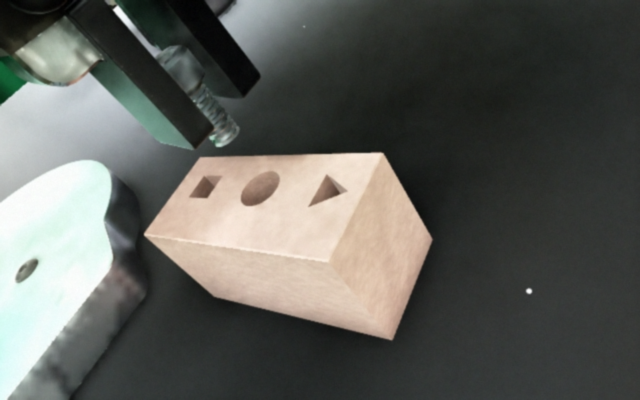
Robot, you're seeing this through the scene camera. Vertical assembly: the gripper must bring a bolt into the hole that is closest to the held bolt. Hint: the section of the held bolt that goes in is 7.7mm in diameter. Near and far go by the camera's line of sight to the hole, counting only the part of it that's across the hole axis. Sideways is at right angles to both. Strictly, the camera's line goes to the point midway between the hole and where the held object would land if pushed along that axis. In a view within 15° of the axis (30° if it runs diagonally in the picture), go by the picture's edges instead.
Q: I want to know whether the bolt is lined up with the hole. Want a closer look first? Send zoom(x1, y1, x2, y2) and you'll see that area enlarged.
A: zoom(70, 10, 310, 250)
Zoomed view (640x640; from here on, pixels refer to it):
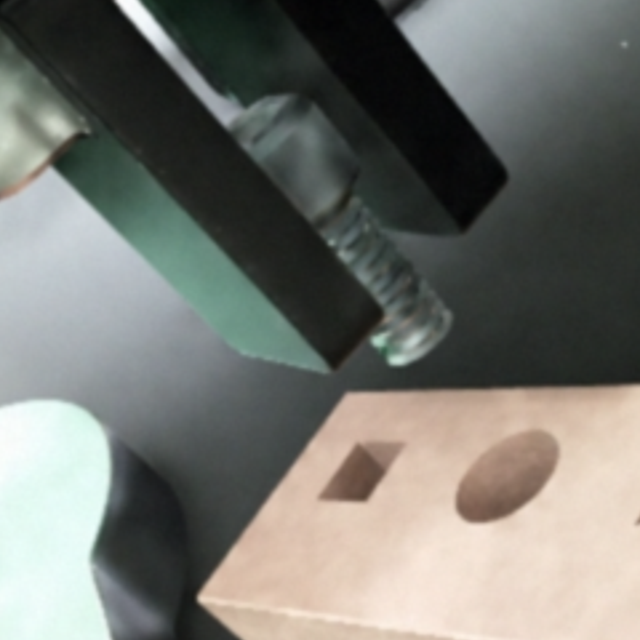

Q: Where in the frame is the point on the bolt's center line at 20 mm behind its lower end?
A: x=283, y=173

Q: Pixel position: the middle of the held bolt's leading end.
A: x=418, y=336

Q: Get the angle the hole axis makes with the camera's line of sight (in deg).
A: 58 degrees

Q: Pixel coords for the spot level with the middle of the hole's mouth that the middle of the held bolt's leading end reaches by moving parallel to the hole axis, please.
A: x=529, y=471

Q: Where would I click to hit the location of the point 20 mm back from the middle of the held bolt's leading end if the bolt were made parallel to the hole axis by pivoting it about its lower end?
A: x=285, y=174

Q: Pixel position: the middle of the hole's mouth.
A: x=506, y=475

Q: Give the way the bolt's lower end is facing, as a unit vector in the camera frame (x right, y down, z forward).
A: [0.49, 0.65, 0.59]

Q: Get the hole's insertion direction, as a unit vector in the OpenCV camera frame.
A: [0.47, 0.64, 0.61]

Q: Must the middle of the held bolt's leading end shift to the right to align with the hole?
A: No

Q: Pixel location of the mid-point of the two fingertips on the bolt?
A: x=376, y=265

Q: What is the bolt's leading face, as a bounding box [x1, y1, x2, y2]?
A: [385, 308, 452, 365]

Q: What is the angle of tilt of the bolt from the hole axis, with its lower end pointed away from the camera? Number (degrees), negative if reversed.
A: -2

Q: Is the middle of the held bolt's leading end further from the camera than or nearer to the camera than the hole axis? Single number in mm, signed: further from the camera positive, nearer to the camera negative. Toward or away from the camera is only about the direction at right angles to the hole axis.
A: -2.2

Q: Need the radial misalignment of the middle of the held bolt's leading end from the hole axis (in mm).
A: 3.0 mm
